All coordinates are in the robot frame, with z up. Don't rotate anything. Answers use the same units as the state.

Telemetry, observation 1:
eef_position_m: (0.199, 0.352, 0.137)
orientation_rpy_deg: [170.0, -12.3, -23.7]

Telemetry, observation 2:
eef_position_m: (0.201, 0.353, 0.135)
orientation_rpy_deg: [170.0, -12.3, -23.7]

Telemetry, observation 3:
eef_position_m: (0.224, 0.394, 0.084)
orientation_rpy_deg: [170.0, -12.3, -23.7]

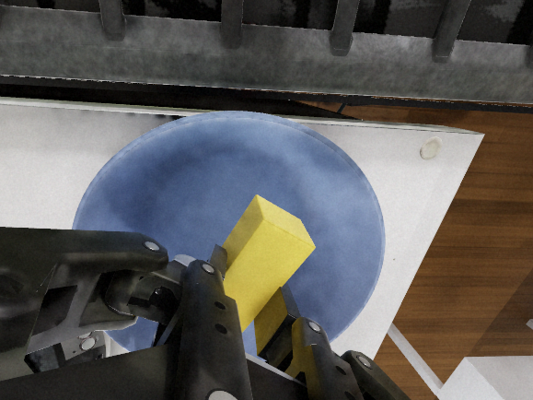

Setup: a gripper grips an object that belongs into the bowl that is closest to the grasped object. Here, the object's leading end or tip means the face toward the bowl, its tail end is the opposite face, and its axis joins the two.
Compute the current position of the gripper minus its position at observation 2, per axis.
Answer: (0.023, 0.041, -0.051)
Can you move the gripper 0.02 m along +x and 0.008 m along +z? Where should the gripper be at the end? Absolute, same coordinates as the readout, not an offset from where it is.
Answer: (0.244, 0.394, 0.092)
